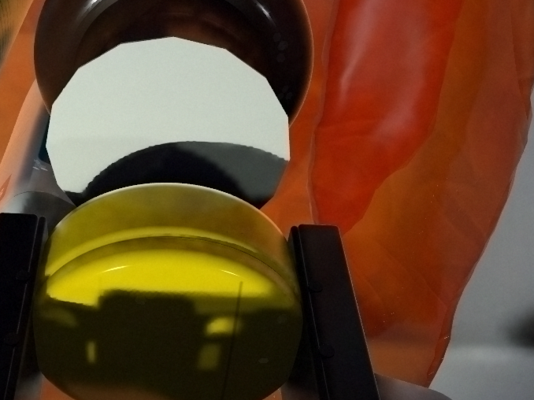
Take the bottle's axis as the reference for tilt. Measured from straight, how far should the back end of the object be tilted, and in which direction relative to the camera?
5°, toward the camera
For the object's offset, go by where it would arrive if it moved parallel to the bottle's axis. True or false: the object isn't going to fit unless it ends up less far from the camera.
True
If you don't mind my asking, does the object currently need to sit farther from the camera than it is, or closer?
closer
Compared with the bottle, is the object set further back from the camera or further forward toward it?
Further back
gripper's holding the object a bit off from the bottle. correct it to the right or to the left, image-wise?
to the left
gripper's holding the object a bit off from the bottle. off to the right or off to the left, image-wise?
to the right
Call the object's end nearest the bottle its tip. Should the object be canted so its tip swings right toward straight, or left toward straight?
Right
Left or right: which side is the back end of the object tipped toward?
Right
